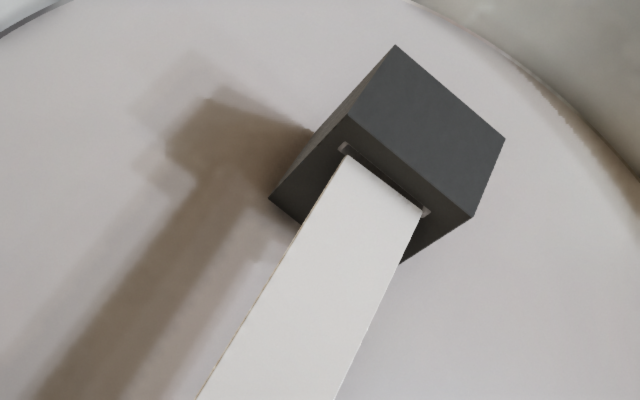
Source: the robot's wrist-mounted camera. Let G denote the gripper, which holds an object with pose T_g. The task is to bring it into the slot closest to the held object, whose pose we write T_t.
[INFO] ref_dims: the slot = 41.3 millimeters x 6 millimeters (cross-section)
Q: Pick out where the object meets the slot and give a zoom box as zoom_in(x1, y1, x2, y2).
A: zoom_in(180, 20, 560, 400)
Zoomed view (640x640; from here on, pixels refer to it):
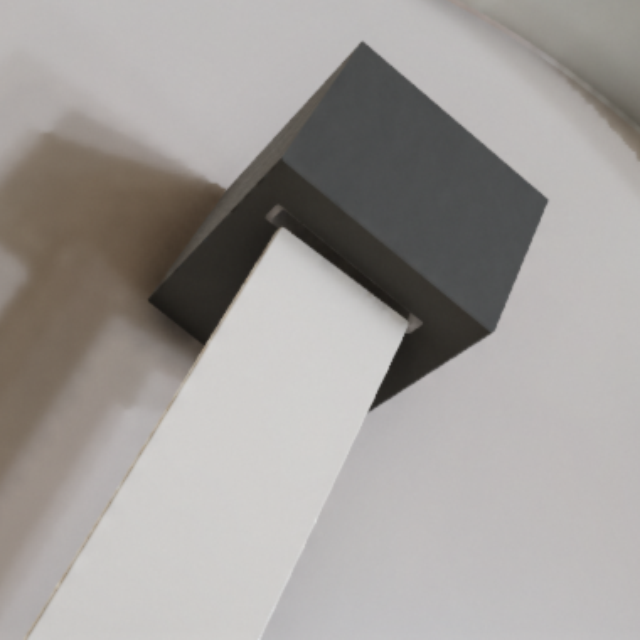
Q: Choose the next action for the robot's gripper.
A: It's lined up and straight, so push it straight in.
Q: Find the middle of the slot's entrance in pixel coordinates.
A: [344, 270]
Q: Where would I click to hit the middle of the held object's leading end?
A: [344, 275]
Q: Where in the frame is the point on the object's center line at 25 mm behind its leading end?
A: [303, 350]
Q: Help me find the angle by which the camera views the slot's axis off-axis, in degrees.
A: 47°
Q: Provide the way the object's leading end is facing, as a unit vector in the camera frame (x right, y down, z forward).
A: [0.42, -0.68, 0.61]
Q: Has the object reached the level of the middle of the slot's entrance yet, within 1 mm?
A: yes
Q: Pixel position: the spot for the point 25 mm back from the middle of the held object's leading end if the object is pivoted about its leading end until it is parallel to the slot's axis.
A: [303, 348]
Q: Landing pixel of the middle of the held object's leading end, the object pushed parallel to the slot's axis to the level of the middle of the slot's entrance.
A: [345, 273]
